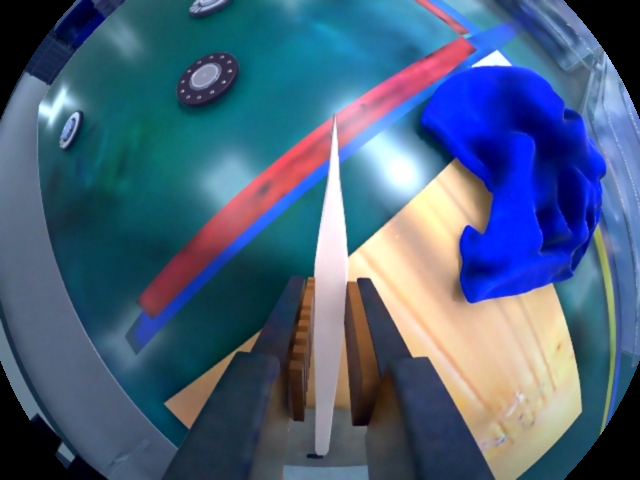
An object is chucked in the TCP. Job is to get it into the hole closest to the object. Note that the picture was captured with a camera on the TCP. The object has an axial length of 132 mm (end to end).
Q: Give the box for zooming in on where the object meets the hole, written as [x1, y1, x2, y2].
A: [260, 380, 360, 480]
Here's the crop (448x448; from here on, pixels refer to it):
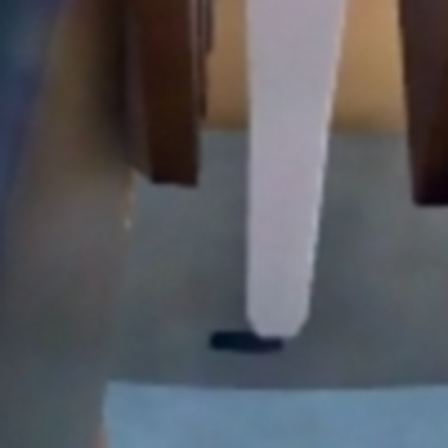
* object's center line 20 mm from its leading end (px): [285, 193]
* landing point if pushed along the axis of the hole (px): [275, 340]
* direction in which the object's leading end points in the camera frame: [-0.04, 1.00, -0.02]
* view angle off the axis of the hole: 38°

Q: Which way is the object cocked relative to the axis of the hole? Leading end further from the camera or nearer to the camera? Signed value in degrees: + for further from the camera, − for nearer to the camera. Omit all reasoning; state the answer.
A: -1

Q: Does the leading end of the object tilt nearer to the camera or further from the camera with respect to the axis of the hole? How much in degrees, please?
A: 1° nearer

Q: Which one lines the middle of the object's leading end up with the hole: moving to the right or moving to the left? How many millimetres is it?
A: 2.8 mm left

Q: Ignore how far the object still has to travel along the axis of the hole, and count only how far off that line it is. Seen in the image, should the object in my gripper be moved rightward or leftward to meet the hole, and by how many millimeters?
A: Leftward, 2.8 mm
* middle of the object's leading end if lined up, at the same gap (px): [246, 331]
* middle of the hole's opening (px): [245, 342]
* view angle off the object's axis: 39°
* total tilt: 1°
